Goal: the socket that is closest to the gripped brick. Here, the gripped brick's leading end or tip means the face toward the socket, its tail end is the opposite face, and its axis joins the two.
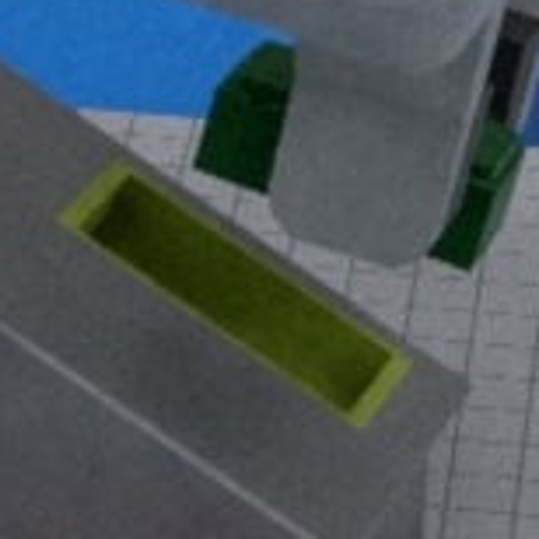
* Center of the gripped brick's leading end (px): (347, 197)
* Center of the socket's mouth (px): (237, 292)
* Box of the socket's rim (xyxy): [75, 173, 394, 415]
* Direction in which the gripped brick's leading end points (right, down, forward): [-0.27, 0.87, 0.40]
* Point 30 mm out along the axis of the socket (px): (376, 77)
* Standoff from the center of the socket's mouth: 17.5 mm
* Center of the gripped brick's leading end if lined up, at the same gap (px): (317, 168)
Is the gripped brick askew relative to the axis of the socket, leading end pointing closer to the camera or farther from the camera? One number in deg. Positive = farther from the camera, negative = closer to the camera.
-1.5
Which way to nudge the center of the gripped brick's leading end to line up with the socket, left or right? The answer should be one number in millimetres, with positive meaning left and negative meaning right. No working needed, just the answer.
+4.4
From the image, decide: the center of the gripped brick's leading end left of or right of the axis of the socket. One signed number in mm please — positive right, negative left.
+4.4
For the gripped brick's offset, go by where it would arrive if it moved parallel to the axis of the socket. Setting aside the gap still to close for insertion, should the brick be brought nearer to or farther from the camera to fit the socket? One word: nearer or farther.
farther
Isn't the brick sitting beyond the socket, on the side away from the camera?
No
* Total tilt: 14.6 deg
